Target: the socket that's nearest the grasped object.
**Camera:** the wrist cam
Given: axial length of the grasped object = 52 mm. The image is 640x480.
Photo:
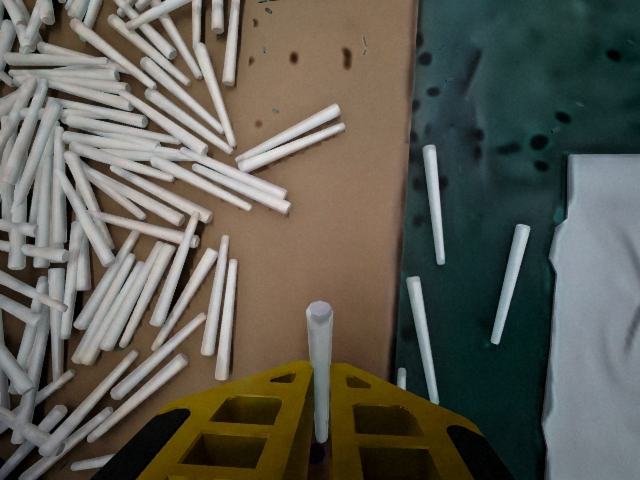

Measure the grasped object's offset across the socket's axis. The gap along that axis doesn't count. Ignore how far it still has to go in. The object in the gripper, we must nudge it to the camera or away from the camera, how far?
To the camera, 3.8 mm.
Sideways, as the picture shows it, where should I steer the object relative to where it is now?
Further left
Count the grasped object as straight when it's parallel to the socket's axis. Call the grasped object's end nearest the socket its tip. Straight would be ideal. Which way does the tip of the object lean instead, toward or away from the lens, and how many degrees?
Away from the lens, 5°
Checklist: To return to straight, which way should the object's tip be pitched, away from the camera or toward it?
The tip should be pitched 5° toward the camera.
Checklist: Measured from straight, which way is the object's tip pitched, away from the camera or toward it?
The tip is pitched 5° away from the camera.
